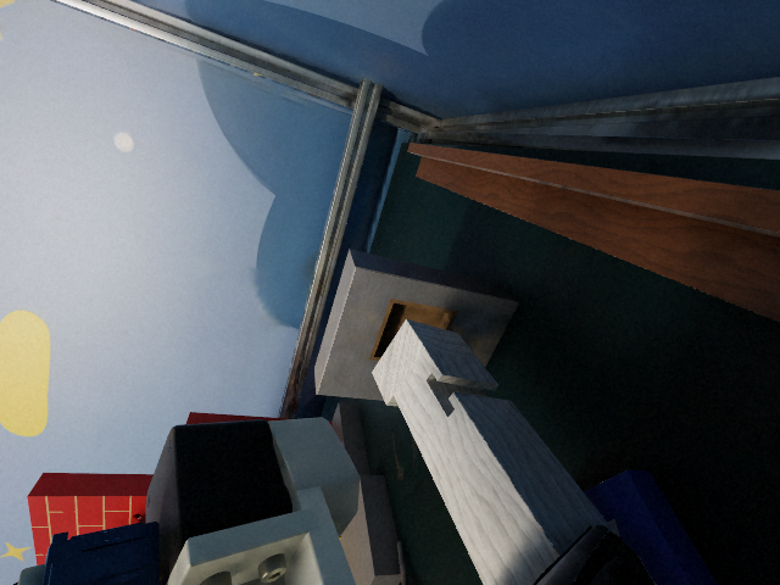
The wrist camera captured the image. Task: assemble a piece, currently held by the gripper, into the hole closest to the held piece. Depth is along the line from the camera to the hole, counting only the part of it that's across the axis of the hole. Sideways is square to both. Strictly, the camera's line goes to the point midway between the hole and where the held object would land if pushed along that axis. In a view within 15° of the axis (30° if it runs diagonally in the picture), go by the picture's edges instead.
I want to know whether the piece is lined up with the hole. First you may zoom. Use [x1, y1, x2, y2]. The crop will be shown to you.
[200, 165, 620, 585]
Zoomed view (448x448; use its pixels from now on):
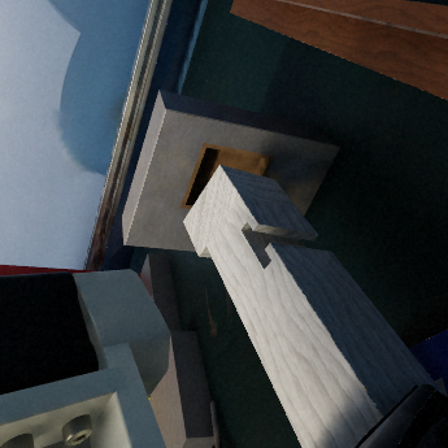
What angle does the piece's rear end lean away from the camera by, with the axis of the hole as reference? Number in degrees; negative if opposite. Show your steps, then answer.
If it were straight, the piece would be seen about 41° from end-on
It's seen about 50° from end-on
Its rear end leans 50 - 41 = 9° farther from the camera, so its leading end points closer to the camera
Answer: 9
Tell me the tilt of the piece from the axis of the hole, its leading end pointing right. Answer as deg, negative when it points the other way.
-5
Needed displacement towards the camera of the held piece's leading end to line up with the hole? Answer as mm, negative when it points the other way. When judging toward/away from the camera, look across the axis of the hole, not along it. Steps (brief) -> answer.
Leading end at (229, 200), hole at (227, 182)
Gap along the axis ≈ 25.1 mm
Pushed straight in, it lands at (218, 176)
Its miss has a component of 9.2 px closer to the camera
Scale that way ≈ 1.25 px/mm
Offset = 9.2 / 1.25 = 7.4 mm
Answer: -7.4
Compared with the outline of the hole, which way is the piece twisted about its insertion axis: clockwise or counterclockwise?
It's twisted clockwise.
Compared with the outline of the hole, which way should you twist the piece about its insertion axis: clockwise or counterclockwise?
Twist it counterclockwise.
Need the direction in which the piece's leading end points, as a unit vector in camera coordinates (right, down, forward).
[-0.35, -0.54, 0.77]
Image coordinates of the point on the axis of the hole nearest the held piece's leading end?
(238, 206)
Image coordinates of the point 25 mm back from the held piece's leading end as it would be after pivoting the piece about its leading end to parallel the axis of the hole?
(242, 229)
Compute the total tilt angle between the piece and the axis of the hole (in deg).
10
